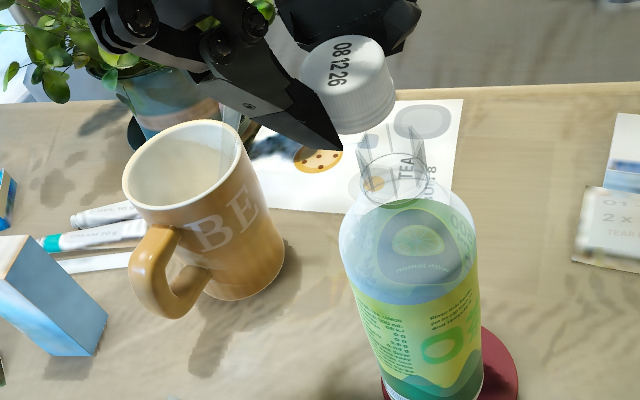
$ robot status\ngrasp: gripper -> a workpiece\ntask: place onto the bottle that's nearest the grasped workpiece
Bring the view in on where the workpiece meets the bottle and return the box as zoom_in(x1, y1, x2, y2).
zoom_in(250, 0, 440, 190)
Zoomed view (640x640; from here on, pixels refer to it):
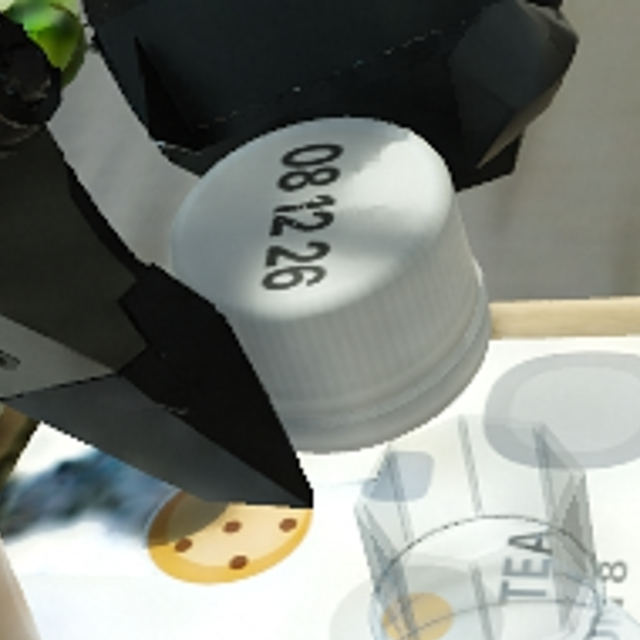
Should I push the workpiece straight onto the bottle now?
Not yet. Tilt the workpiece's back end 3° right and 6° away from the camera, pivoting on its leading end. Move the workpiece 10 mm right and 7 mm toward the camera. Then slide it straight on.
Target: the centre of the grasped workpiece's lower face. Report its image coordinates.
[351, 351]
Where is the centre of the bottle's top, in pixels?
[467, 488]
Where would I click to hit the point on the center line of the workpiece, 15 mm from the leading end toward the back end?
[318, 250]
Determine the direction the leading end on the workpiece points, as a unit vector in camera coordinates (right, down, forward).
[0.28, 0.57, 0.77]
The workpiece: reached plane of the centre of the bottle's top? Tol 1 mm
no
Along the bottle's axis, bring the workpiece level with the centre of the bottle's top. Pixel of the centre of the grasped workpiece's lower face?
[378, 468]
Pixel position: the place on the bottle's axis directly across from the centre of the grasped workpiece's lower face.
[444, 368]
